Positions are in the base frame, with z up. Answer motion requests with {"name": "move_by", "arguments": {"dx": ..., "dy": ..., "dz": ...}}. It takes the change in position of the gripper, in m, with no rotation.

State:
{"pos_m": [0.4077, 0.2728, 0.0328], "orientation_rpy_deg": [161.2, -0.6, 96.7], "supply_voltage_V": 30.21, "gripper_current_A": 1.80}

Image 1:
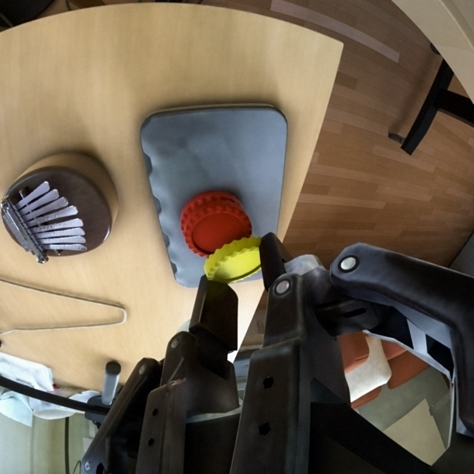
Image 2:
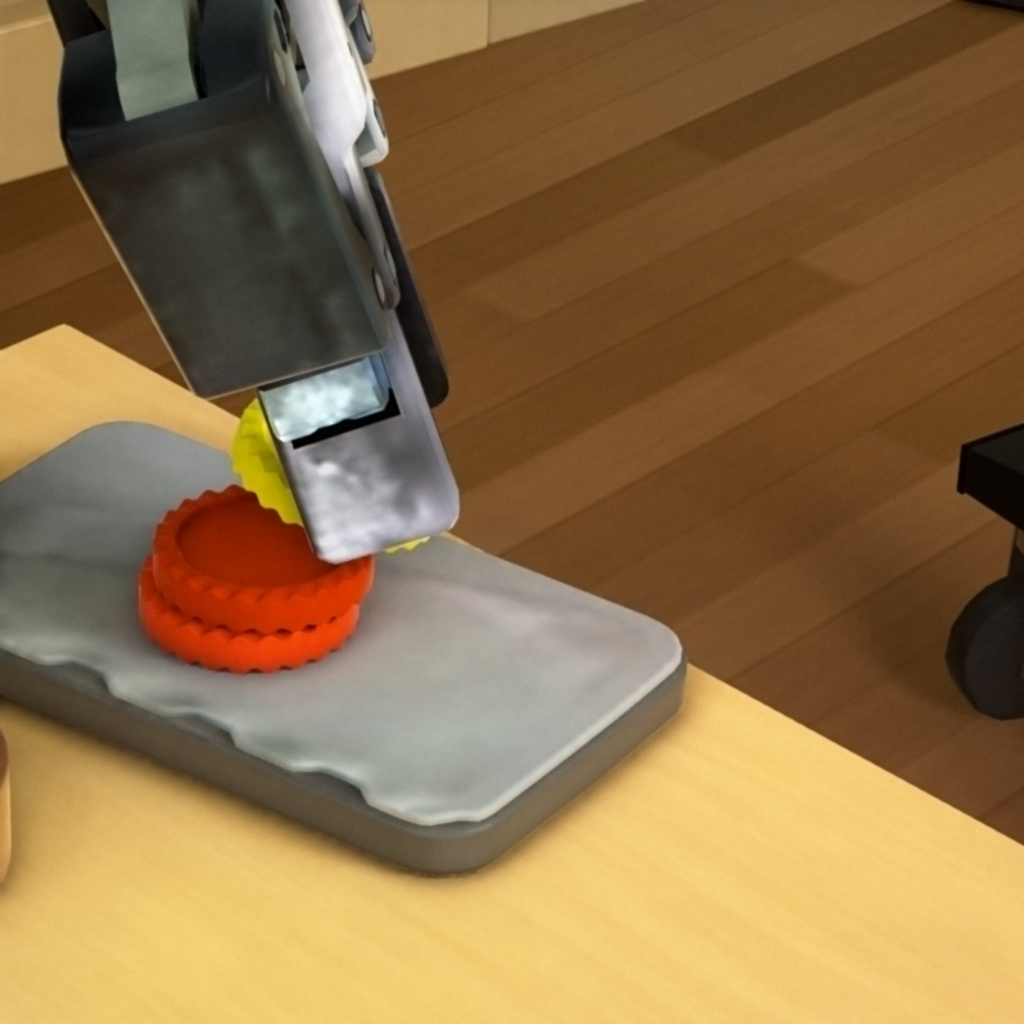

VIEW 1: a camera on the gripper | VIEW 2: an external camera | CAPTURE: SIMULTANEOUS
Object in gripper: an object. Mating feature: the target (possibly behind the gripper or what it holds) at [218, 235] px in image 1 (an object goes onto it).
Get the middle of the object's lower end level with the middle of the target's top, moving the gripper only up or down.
{"name": "move_by", "arguments": {"dx": 0.0000, "dy": 0.0000, "dz": -0.0082}}
